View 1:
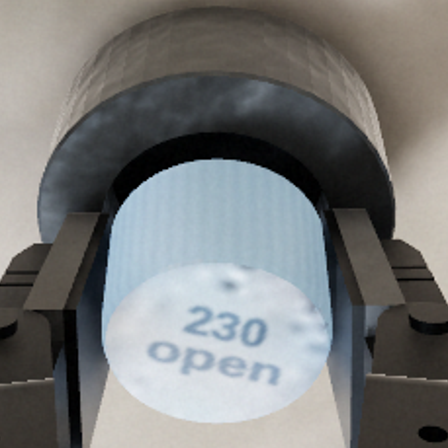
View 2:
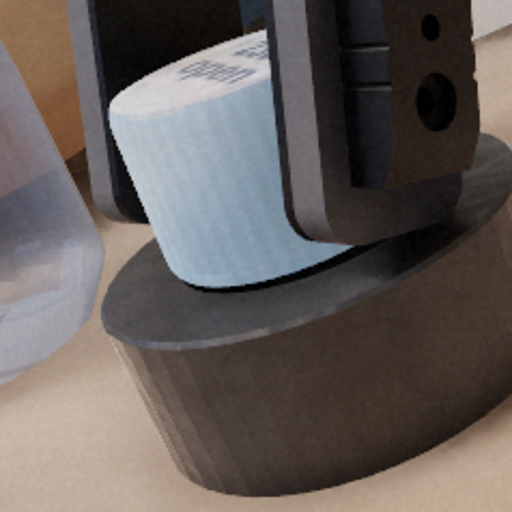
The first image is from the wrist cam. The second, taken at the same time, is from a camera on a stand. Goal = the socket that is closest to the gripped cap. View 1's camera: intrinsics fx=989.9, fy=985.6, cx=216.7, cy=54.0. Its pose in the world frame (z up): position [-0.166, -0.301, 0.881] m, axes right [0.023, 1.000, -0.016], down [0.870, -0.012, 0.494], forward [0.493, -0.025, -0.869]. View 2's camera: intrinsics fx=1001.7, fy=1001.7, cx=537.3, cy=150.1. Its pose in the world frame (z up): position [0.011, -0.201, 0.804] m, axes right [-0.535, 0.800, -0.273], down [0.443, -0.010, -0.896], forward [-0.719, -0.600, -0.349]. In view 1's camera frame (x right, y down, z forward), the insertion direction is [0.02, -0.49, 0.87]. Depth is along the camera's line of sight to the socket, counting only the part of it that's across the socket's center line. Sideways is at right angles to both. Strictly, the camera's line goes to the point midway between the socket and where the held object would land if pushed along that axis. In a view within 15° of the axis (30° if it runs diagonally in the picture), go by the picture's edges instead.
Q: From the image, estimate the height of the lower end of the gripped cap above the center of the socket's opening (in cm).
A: 0.1 cm
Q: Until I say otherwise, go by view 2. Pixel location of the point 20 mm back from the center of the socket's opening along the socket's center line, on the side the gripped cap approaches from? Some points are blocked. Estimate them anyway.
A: (257, 80)
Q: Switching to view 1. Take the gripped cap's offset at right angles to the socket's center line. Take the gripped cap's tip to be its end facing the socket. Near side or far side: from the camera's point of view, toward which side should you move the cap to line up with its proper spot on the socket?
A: Near side
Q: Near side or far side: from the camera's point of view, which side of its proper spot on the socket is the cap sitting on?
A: Far side
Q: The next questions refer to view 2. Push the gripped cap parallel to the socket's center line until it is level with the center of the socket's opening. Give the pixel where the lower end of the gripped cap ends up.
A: (302, 226)
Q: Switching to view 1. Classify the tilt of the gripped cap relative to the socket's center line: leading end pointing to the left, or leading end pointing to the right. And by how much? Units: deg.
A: Left, 1 degree
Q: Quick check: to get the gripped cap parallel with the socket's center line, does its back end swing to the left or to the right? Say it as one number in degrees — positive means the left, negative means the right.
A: +1
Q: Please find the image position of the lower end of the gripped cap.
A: (217, 242)
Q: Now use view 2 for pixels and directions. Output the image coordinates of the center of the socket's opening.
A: (313, 218)
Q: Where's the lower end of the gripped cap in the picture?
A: (299, 218)
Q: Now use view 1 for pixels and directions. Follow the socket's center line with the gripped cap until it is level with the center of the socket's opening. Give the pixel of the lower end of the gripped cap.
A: (217, 237)
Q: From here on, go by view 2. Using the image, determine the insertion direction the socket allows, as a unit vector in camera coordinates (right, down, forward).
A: [0.27, 0.90, 0.35]
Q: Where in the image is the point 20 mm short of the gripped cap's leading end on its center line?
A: (242, 78)
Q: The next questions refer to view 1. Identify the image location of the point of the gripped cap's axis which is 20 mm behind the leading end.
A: (216, 335)
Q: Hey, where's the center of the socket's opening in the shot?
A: (216, 226)
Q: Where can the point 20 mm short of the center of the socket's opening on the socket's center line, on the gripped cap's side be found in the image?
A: (213, 317)
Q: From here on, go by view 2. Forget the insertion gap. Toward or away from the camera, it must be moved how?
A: Away from the camera
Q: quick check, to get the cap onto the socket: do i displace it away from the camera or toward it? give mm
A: away from the camera, 1 mm
